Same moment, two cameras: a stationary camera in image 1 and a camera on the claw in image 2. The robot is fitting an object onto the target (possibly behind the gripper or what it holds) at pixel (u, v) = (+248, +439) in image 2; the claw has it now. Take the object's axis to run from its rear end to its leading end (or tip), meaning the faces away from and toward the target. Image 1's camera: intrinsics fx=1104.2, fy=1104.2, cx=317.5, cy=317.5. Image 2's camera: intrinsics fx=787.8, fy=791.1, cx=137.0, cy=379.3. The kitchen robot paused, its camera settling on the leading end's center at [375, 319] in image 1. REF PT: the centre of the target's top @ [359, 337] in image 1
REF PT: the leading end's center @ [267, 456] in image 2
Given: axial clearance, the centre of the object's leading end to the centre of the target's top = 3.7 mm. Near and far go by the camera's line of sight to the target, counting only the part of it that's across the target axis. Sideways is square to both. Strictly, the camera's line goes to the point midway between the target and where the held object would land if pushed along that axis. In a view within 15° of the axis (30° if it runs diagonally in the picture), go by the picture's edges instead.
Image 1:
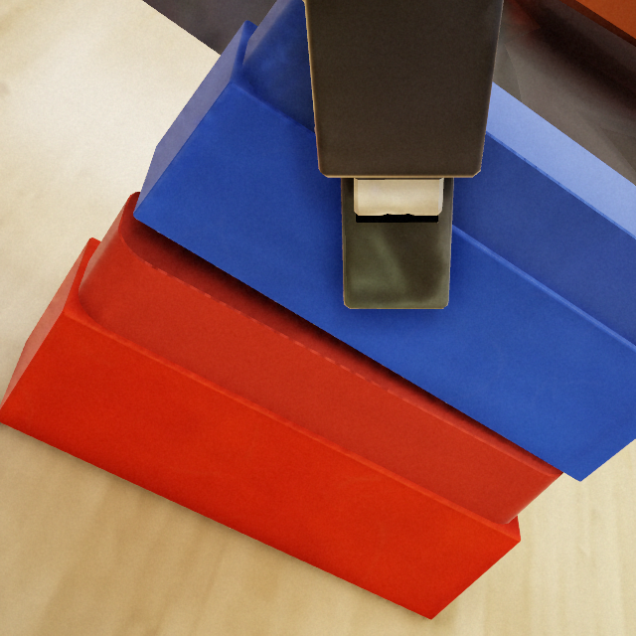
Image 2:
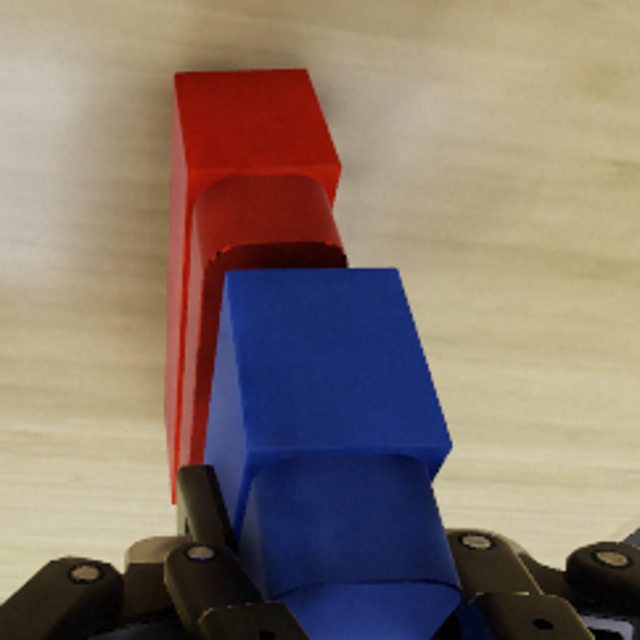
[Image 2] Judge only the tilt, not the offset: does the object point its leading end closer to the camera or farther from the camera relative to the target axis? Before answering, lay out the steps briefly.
If it were straight, the object would be seen about 56° from end-on
It's seen about 59° from end-on
Its rear end leans 59 - 56 = 3° farther from the camera, so its leading end points closer to the camera
Answer: closer
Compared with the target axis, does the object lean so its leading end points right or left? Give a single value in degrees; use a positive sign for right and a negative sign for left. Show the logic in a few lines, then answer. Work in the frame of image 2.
Leading end at [267, 456]
30 mm back along its center line: [284, 573]
If it were straight, that would be at [288, 571]
The difference has a component of 4.5 px left
At about 4.63 px/mm, that's 4.5 / 4.63 = 1.0 mm
Its rear end leans asin(1.0 / 30) = 2° that way, so its leading end points right
Answer: 2
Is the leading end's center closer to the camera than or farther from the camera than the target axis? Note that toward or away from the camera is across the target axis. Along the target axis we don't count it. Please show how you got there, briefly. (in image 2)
Image 2: leading end at [267, 456], target at [248, 439]
Image 1: leading end at [375, 319], target at [359, 337]
Let g be the gap along the axis, d the offset away from image 2's camera, and s the offset to the right in image 2
s ≈ 4.0 mm
In image 2 it looks 4.8 mm out along the axis: 0.82 g + 0.57 d - 0.01 s = 4.8
In image 1 it looks 0.2 mm across the axis (right is positive): 0.82 d - 0.57 s = 0.2
Solving: g = 3.8 mm, d = 3.0 mm
Answer: farther
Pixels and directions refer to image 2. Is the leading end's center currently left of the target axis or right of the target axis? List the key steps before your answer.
Leading end at [267, 456], target at [248, 439]
Gap along the axis ≈ 3.7 mm
Pushed straight on, it lands at [265, 444]
Its miss has a component of 16.4 px right
Scale that way ≈ 4.14 px/mm
Offset = 16.4 / 4.14 = 4.0 mm
Answer: right
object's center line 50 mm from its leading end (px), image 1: [517, 171]
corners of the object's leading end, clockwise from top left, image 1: [156, 144], [565, 398], [581, 483], [131, 217]
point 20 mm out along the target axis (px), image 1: [408, 278]
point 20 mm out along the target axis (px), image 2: [259, 511]
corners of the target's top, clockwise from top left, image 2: [203, 242], [359, 237], [274, 557], [180, 561]
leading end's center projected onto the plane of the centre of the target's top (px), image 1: [366, 329]
